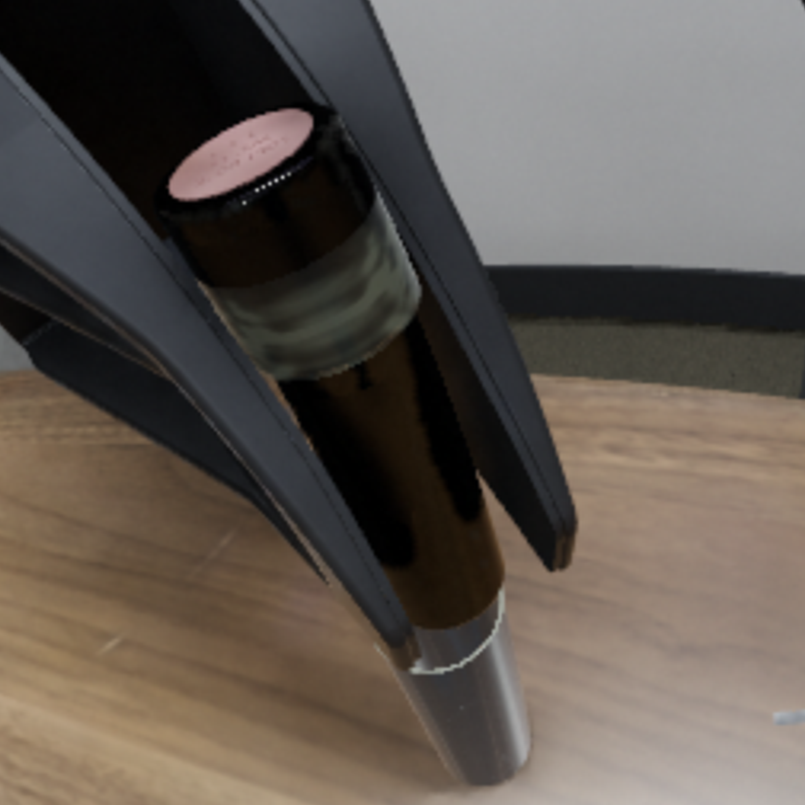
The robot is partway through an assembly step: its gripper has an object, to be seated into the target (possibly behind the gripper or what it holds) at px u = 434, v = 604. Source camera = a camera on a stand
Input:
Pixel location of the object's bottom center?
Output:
(446, 579)
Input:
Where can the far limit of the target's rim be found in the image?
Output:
(413, 550)
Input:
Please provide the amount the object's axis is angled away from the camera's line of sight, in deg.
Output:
40
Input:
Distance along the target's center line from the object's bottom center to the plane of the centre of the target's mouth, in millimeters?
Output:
3.8 mm
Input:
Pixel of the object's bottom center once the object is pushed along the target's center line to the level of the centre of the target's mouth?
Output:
(451, 593)
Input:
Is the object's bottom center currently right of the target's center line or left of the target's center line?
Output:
Right
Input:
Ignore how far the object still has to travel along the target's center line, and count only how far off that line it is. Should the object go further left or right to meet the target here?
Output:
left
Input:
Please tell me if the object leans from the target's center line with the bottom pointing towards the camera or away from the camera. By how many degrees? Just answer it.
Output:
10 deg towards
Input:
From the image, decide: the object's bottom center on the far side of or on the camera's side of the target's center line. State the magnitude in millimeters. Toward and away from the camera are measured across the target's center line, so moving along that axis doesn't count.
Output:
0.6 mm to the far side
